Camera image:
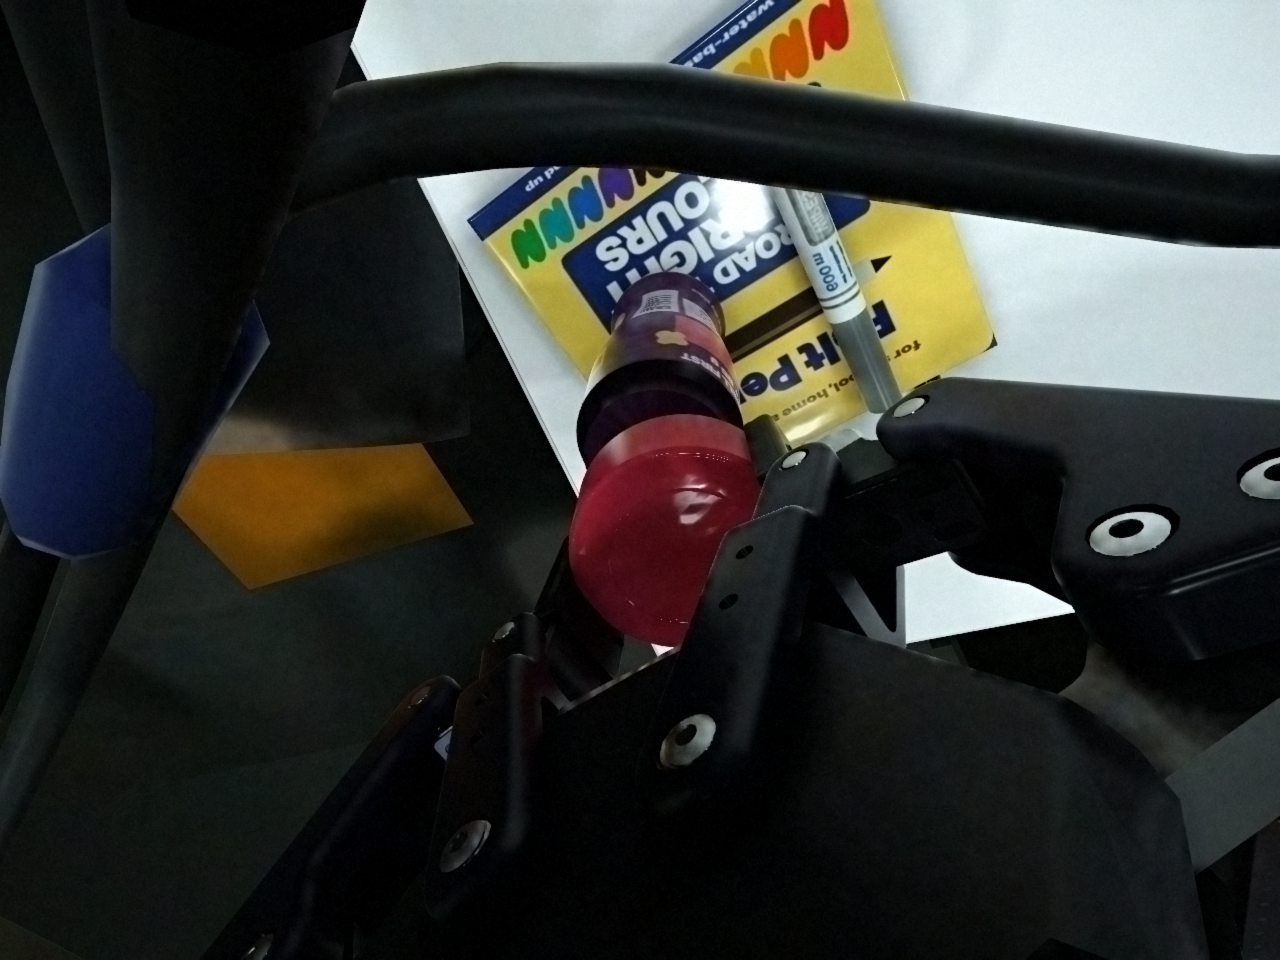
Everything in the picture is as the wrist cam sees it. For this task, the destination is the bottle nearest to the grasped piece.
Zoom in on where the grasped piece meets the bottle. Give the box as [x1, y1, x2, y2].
[450, 180, 850, 580]
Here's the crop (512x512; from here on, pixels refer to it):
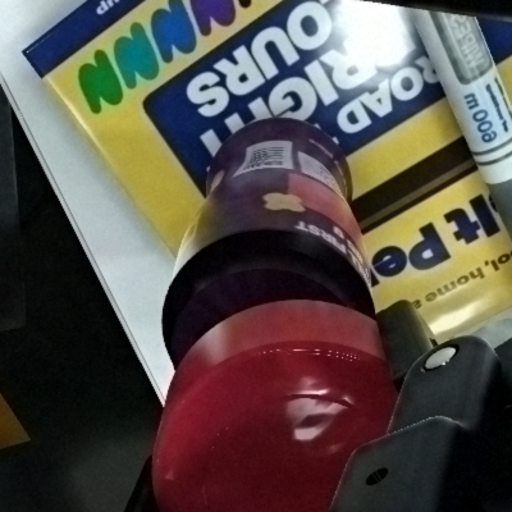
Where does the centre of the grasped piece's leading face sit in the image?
(296, 425)
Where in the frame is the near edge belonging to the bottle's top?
(269, 267)
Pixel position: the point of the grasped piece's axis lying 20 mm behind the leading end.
(301, 482)
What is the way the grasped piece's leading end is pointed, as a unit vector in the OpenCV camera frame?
[0.02, -0.42, 0.91]
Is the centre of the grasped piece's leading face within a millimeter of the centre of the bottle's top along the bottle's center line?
No
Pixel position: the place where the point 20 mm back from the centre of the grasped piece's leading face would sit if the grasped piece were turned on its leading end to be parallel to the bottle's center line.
(295, 497)
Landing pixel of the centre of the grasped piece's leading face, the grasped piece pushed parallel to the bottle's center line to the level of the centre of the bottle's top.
(297, 345)
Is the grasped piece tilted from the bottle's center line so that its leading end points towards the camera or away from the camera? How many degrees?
Away, 9°
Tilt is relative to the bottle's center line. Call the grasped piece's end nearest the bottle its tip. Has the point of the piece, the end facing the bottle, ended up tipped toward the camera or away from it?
Away from it
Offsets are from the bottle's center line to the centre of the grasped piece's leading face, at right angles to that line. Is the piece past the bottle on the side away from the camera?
No
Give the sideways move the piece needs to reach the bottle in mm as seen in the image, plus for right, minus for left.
-6.8 mm
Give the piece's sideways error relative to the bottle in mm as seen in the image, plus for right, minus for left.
+6.8 mm
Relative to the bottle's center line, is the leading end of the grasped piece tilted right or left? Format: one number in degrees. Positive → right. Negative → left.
-2
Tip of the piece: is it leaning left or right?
Left.
